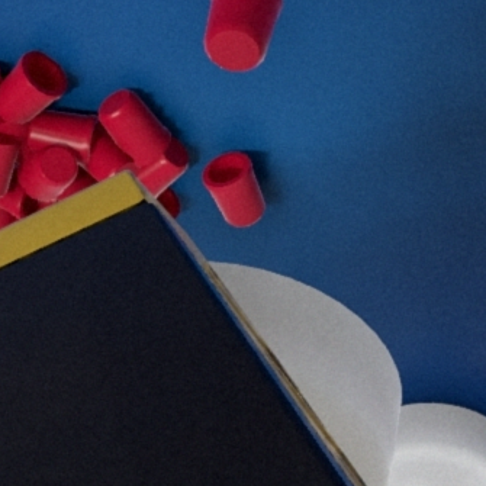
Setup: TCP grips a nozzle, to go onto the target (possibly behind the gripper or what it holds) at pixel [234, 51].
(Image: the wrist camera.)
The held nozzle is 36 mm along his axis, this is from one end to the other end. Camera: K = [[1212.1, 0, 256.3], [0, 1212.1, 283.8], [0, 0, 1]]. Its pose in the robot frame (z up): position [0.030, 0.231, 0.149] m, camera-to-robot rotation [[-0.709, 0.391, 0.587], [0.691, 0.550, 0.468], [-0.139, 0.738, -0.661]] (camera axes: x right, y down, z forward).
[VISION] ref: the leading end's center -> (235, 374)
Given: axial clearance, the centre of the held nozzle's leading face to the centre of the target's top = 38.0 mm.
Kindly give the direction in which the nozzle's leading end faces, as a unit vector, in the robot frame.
[-0.04, 0.03, -1.00]
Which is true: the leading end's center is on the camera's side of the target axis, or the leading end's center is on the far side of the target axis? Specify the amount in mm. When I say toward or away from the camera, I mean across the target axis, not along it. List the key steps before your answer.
Leading end at (235, 374), target at (234, 51)
Gap along the axis ≈ 38.0 mm
Pushed straight on, it lands at (284, 119)
Its miss has a component of 55.7 px away from the camera
Scale that way ≈ 6.81 px/mm
Offset = 55.7 / 6.81 = 8.2 mm
Answer: 8.2 mm to the far side
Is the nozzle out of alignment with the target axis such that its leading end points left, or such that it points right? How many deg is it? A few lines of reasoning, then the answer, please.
Leading end at (235, 374)
10 mm back along its center line: (213, 460)
If it were straight, that would be at (218, 461)
The difference has a component of 4.9 px left
At about 10.96 px/mm, that's 4.9 / 10.96 = 0.4 mm
Its tail end leans asin(0.4 / 10) = 2° that way, so its leading end points right
Answer: 2 degrees right
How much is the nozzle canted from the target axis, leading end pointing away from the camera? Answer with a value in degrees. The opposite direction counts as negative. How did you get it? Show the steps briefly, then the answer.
If it were straight, the nozzle would be seen about 53° from end-on
It's seen about 54° from end-on
Its tail end leans 54 - 53 = 1° away from the camera, so its leading end points towards the camera
Answer: -1
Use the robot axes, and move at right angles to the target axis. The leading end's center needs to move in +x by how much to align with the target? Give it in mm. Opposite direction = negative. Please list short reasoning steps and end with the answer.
Move right ≈ -7.3 mm, along [-0.59, 0.81, 0.00]
Move away from the camera ≈ -8.2 mm, along [0.81, 0.59, 0.00]
x: -7.3 × -0.59 + -8.2 × 0.81 = -2.3 mm
Answer: -2.3
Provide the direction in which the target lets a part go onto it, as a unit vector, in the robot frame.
[0.00, 0.00, -1.00]
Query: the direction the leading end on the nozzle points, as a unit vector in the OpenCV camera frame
[0.19, -0.74, 0.65]
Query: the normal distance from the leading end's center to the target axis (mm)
11.0
